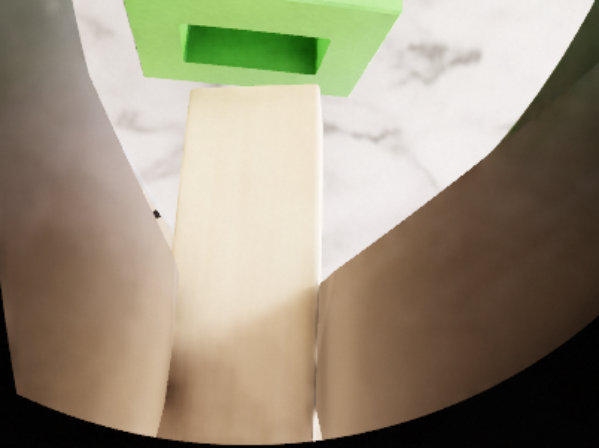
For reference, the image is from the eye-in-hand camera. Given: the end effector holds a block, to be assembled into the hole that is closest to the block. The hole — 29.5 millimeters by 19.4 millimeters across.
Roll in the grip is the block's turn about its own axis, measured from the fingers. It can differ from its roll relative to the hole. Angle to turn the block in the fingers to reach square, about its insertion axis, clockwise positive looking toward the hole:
+12°
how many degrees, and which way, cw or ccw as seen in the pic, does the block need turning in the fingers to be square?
12° cw
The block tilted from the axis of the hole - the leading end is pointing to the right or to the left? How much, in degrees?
1° left
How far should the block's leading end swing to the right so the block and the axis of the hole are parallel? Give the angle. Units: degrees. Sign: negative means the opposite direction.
+1
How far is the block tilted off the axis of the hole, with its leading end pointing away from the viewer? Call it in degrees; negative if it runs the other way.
+13
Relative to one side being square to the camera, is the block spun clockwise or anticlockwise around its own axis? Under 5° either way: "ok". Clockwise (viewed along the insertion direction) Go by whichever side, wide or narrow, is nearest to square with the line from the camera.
anticlockwise
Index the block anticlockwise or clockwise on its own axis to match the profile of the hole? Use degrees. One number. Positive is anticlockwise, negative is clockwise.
-13
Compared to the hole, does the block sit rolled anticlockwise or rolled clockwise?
anticlockwise
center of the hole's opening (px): x=252, y=50
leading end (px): x=258, y=104
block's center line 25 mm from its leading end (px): x=252, y=222
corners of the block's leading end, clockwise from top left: x=189, y=86, x=319, y=82, x=322, y=122, x=205, y=124
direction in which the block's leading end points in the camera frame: [0.06, -0.89, 0.45]
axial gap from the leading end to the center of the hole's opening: 11.6 mm
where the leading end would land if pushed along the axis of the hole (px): x=263, y=52
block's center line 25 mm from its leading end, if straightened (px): x=247, y=228
